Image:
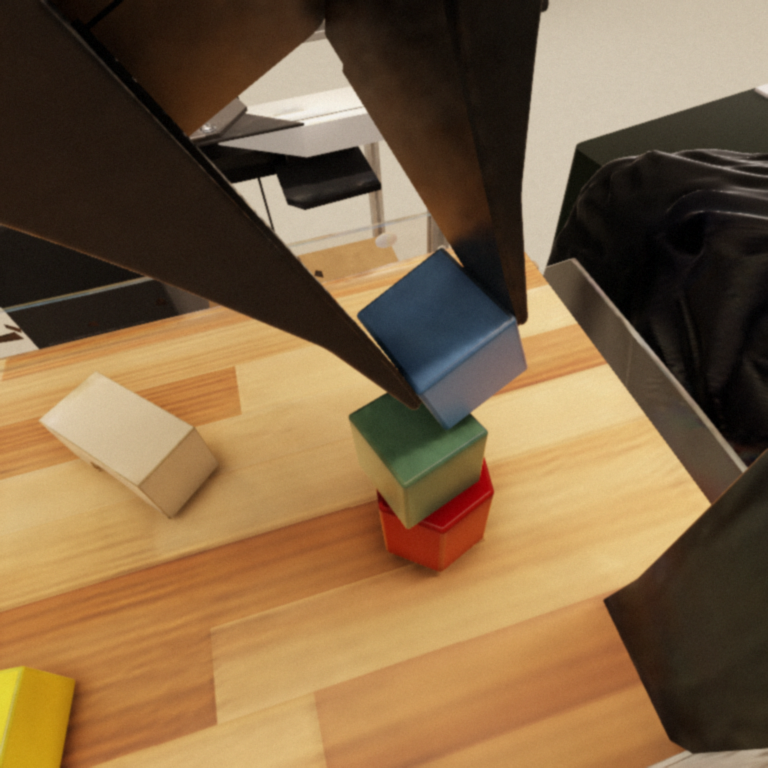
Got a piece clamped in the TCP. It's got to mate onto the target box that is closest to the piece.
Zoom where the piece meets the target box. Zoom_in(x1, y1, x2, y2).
zoom_in(260, 230, 640, 610)
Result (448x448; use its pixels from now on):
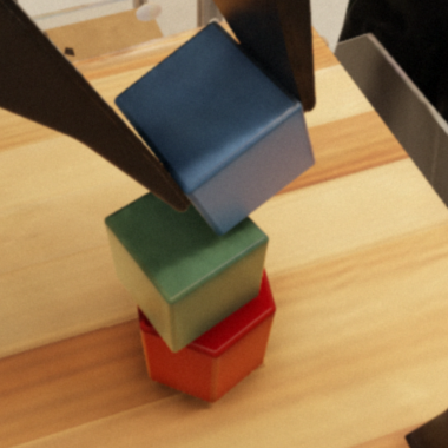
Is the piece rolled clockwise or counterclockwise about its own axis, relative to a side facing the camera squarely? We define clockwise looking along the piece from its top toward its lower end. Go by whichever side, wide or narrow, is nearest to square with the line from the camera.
Counterclockwise
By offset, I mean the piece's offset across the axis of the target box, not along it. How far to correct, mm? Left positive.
10.6 mm
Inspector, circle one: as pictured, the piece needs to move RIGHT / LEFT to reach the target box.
Left
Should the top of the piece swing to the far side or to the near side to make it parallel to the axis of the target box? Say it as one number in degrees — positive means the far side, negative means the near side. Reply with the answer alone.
+14
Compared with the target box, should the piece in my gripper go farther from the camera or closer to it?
It should go closer to the camera.
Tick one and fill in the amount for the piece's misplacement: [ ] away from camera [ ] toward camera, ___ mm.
Away from camera, 16.3 mm
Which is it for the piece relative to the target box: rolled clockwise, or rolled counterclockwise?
Clockwise
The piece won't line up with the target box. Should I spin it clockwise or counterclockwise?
Spin it 4° counterclockwise.
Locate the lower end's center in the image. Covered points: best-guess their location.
(230, 157)
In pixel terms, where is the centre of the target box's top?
(184, 227)
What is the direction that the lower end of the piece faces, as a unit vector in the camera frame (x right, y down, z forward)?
[0.34, 0.39, 0.85]
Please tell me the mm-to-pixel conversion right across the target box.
4.2
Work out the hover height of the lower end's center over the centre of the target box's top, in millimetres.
6.7 mm
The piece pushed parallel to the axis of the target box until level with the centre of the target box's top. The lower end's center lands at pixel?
(229, 174)
